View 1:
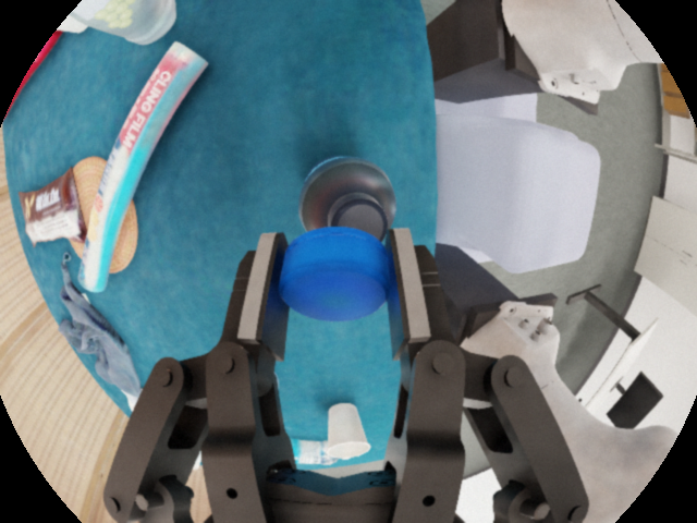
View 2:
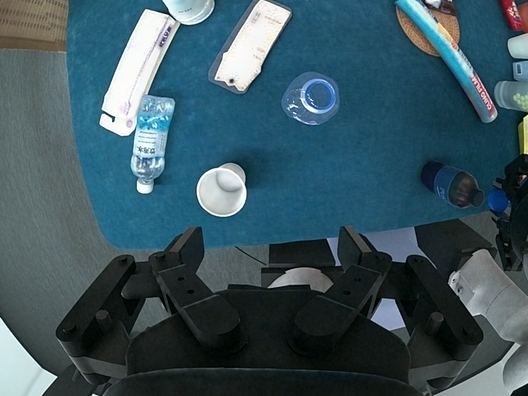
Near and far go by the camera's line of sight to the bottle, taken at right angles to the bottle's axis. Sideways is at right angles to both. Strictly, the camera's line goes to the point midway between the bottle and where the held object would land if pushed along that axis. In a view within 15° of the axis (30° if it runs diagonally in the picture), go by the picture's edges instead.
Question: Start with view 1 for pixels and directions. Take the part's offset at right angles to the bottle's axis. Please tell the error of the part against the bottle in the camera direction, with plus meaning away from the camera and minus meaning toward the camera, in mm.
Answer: -5.6 mm
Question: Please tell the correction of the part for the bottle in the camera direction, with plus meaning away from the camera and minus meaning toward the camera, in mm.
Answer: +5.6 mm
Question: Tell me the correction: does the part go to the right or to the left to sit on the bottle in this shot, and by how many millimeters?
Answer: To the right, 13.7 millimeters
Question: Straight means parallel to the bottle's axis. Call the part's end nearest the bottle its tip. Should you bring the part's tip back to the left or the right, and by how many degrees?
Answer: The left, 14°
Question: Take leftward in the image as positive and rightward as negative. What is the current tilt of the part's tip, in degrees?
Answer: -14°
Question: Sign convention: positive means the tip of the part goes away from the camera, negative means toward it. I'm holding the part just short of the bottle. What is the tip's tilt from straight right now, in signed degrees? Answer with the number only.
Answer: -22
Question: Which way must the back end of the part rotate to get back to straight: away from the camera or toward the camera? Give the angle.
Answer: Toward the camera, 22°
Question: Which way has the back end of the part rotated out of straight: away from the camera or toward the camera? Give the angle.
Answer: Away from the camera, 22°
